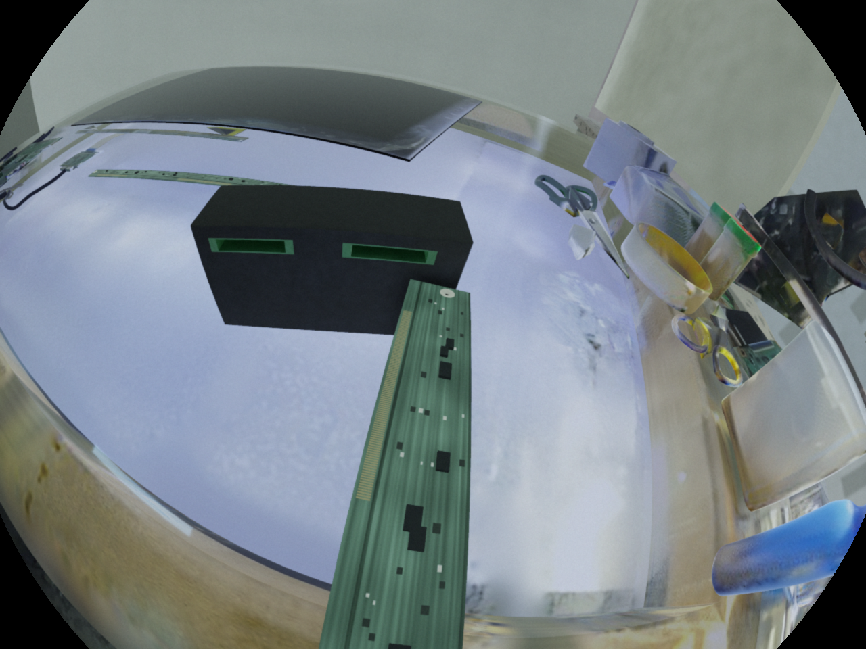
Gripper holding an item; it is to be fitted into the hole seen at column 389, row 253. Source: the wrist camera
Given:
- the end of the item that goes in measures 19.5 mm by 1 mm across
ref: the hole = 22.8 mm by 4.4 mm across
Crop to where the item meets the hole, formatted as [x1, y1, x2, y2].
[330, 210, 650, 530]
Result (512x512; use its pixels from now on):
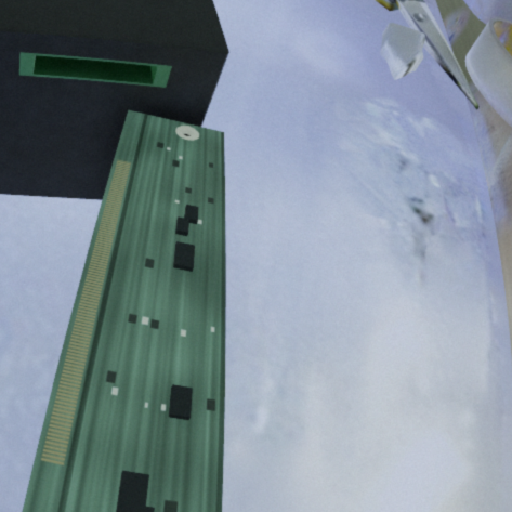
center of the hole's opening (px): (95, 69)
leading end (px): (175, 123)
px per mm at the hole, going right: 5.4
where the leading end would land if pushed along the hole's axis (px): (173, 110)
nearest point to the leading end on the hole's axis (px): (95, 82)

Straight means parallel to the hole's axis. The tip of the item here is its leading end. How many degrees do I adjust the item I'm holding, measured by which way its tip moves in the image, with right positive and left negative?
-9.7°

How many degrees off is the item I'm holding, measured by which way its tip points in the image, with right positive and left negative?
9.7°

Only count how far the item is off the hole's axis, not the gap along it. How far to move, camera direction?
12.3 mm toward the camera.

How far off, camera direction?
12.3 mm too far from the camera.

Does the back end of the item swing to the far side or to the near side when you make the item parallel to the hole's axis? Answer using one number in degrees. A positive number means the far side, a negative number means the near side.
15.0

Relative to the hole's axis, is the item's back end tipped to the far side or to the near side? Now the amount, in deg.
15.0° to the near side

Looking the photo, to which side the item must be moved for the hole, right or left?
Left

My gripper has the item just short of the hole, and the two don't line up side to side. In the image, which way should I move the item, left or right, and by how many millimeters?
Left, 14.5 mm
